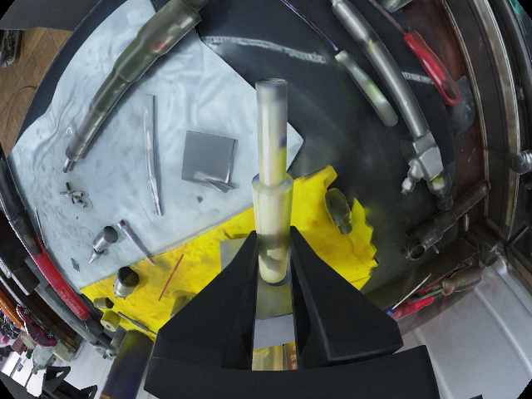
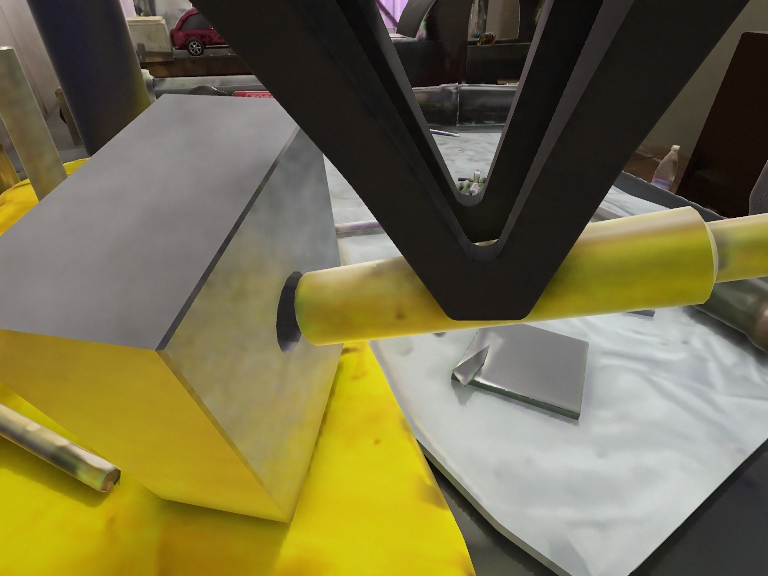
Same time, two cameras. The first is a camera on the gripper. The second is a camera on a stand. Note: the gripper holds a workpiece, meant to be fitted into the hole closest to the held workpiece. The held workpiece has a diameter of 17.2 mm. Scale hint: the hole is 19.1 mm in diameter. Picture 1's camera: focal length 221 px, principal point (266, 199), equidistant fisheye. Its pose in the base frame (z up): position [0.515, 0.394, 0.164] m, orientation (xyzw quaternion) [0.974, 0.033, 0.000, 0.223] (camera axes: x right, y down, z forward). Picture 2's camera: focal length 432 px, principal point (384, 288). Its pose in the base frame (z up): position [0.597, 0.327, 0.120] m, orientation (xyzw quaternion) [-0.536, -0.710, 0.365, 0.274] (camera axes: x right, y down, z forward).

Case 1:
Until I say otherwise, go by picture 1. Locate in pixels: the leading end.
(273, 271)
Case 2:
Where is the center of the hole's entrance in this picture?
(276, 276)
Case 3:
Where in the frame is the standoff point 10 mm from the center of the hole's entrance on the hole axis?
(276, 265)
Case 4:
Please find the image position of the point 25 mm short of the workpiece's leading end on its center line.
(273, 251)
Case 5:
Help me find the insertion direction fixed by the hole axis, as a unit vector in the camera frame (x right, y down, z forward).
[0.03, 0.90, 0.43]
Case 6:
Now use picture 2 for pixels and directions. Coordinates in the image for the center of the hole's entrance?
(293, 312)
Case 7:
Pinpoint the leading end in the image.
(312, 308)
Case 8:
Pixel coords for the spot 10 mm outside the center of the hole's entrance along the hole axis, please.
(334, 317)
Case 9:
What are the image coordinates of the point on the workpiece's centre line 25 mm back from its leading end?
(414, 294)
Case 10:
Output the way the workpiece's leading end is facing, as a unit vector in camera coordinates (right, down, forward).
[-0.93, 0.14, 0.33]
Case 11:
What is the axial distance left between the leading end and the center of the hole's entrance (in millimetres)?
4.0
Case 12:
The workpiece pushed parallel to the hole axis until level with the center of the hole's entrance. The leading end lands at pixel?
(296, 306)
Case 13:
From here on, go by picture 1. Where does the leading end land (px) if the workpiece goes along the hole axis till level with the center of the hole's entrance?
(273, 276)
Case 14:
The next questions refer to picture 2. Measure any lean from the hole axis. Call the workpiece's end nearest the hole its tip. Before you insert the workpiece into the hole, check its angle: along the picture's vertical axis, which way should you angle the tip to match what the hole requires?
Up
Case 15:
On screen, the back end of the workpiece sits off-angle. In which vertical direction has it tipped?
Up
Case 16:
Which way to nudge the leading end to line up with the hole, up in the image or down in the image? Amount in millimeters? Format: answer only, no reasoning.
1.3 mm down
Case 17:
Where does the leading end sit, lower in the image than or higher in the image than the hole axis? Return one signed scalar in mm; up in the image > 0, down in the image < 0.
1.3
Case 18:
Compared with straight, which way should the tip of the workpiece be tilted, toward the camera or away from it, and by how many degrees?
Toward the camera, 12°
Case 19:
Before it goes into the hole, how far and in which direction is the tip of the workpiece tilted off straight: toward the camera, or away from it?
12° away from the camera
